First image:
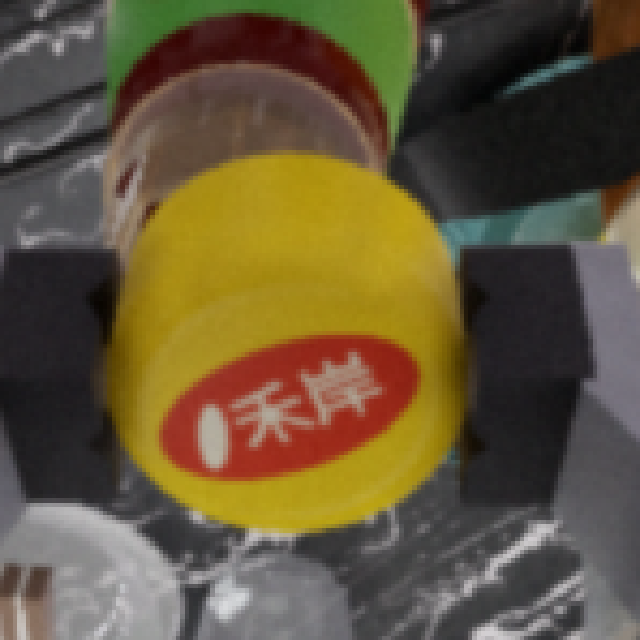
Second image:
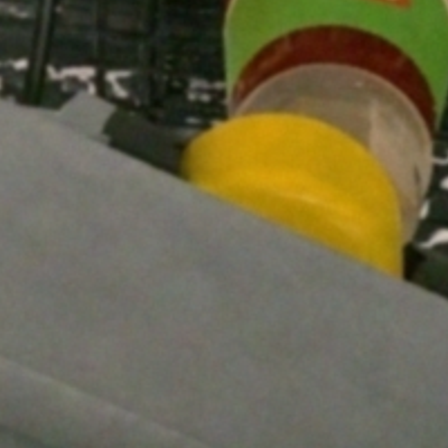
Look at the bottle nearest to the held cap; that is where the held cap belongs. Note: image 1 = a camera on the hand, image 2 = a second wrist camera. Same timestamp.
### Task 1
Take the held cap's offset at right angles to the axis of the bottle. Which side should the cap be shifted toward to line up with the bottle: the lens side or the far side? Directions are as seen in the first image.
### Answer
the far side

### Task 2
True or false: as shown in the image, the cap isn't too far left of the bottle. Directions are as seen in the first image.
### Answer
True

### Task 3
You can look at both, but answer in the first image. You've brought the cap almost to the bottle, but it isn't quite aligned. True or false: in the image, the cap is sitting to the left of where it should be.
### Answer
False
